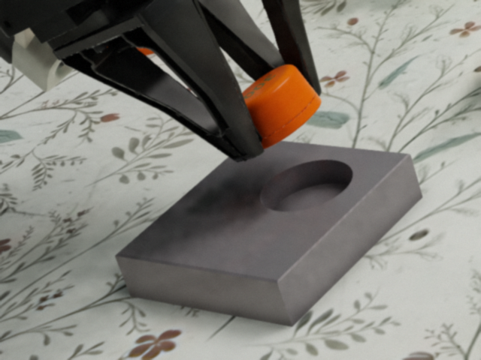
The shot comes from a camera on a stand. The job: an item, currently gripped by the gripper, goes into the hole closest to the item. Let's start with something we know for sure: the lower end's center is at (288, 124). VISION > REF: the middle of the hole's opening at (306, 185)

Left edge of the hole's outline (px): (260, 199)
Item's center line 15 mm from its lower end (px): (264, 92)
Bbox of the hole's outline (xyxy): [260, 159, 352, 211]
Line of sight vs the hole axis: 62.3°
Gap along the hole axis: 27 mm
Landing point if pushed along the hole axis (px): (308, 187)
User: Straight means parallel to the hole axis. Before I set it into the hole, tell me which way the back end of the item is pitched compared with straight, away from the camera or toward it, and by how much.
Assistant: Away from the camera by 11.7°
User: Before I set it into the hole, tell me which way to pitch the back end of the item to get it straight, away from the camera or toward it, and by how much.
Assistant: Toward the camera by 11.7°
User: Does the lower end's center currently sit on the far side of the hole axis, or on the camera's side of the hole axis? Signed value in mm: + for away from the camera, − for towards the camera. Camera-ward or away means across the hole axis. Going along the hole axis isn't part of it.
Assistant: -2
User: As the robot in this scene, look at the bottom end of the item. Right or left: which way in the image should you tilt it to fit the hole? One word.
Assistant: left
